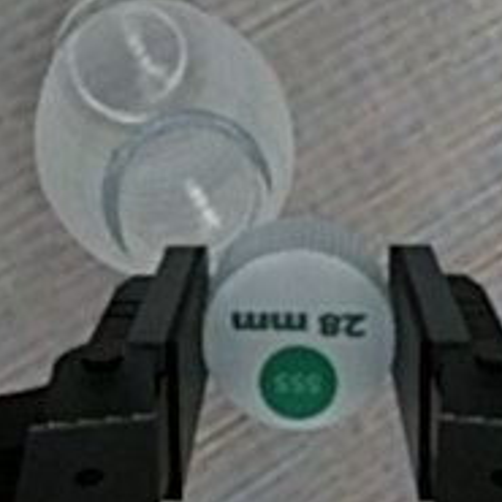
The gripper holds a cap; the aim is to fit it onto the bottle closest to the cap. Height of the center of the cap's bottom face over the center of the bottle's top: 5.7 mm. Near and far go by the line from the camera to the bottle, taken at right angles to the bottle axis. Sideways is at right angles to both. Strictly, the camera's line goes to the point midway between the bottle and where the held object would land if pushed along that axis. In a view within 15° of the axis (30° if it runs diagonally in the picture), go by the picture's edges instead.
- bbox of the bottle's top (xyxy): [121, 142, 273, 293]
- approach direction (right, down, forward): [-0.21, -0.05, 0.98]
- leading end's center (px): [298, 304]
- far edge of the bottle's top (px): [234, 282]
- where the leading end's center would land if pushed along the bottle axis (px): [291, 292]
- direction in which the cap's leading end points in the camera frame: [0.02, -0.11, 0.99]
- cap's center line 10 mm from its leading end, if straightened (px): [312, 326]
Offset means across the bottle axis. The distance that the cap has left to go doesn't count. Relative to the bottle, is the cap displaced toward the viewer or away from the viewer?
Away from the viewer
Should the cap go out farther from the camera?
No
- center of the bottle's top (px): [198, 218]
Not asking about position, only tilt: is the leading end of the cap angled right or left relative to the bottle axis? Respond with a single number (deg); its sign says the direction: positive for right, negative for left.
13
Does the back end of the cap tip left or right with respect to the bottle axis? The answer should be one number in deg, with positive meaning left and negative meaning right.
13
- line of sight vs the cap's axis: 24°
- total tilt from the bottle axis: 14°
